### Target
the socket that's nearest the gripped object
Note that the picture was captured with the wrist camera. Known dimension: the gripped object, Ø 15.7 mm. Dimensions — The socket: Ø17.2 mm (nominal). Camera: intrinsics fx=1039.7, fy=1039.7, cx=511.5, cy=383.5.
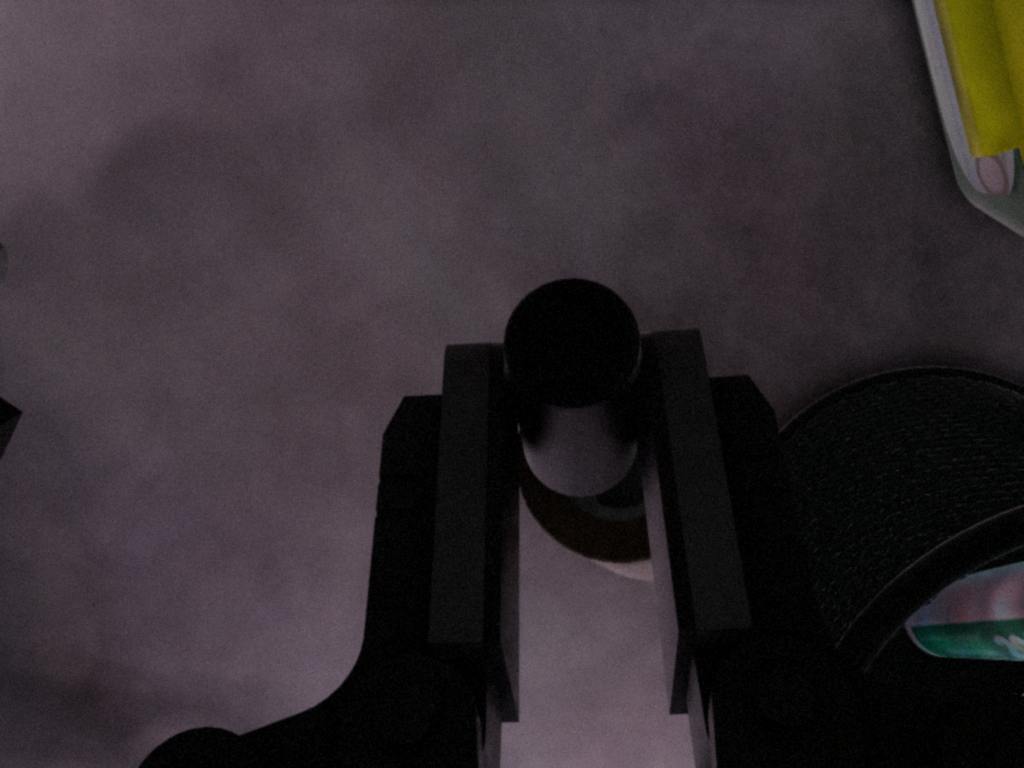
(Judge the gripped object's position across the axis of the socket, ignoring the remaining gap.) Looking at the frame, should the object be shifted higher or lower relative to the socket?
Higher
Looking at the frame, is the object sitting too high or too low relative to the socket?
Too low
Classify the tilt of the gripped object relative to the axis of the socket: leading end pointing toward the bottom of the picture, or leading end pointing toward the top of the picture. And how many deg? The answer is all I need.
1.9° down
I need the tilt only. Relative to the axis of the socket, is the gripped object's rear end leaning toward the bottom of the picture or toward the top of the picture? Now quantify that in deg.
1.9° up
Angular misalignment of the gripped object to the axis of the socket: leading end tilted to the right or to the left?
Left
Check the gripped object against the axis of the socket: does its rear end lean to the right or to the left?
Right
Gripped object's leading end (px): (580, 441)
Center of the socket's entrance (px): (619, 453)
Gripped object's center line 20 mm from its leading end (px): (576, 402)
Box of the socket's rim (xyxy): [566, 400, 674, 507]
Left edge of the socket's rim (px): (565, 455)
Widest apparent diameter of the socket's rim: 109 px
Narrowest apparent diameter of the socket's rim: 106 px
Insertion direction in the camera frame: [0.24, 0.24, 0.94]
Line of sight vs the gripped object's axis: 13.4°
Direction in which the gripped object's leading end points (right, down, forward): [0.08, 0.28, 0.96]
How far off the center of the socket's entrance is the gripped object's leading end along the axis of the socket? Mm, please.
Hard to tell when looking along the axis: roughly 17 to 35 mm. A look from the side would settle it.
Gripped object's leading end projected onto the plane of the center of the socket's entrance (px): (605, 467)
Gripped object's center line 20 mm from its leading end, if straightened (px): (549, 408)
